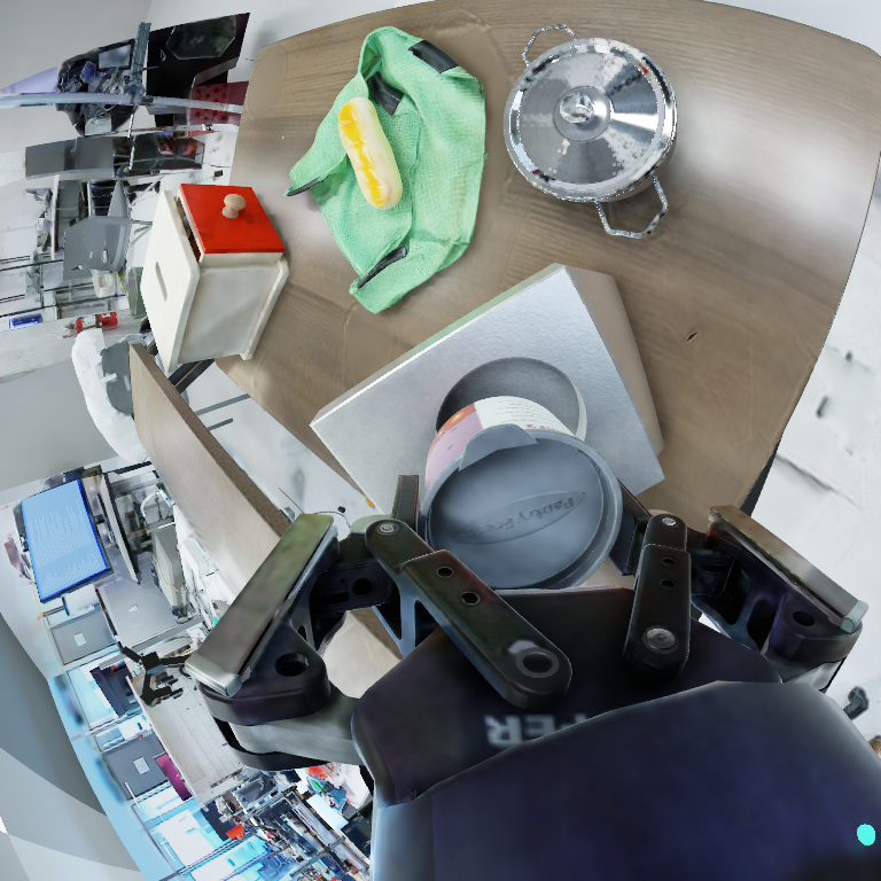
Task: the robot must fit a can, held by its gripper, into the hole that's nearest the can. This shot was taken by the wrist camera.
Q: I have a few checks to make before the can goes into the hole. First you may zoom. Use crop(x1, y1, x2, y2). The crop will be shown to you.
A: crop(370, 230, 750, 610)
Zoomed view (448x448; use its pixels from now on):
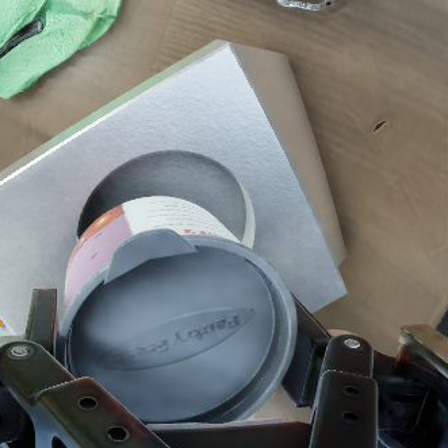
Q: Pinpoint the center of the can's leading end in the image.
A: (152, 279)
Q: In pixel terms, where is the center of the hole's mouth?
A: (167, 238)
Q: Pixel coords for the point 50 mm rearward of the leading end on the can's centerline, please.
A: (180, 353)
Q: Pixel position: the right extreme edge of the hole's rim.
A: (254, 213)
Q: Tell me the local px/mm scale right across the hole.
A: 2.8
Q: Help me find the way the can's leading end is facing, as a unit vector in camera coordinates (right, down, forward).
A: [-0.03, -0.35, 0.94]
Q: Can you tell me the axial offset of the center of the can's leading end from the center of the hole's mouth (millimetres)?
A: 8 mm
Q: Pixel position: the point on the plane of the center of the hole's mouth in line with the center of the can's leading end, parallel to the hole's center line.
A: (150, 269)
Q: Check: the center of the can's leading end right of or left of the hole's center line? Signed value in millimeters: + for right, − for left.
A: -9
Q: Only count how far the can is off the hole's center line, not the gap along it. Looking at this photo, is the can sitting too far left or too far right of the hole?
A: It's sitting too far left.
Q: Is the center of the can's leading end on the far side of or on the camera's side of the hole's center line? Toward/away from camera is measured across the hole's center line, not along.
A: far side
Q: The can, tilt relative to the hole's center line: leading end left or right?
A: left
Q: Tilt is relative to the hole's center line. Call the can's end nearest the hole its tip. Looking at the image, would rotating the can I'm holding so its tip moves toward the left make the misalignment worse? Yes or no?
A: Yes
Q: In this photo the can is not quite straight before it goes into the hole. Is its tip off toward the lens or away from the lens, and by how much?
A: Away from the lens, 4°
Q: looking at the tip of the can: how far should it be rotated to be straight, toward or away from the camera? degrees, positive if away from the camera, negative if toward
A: -4°
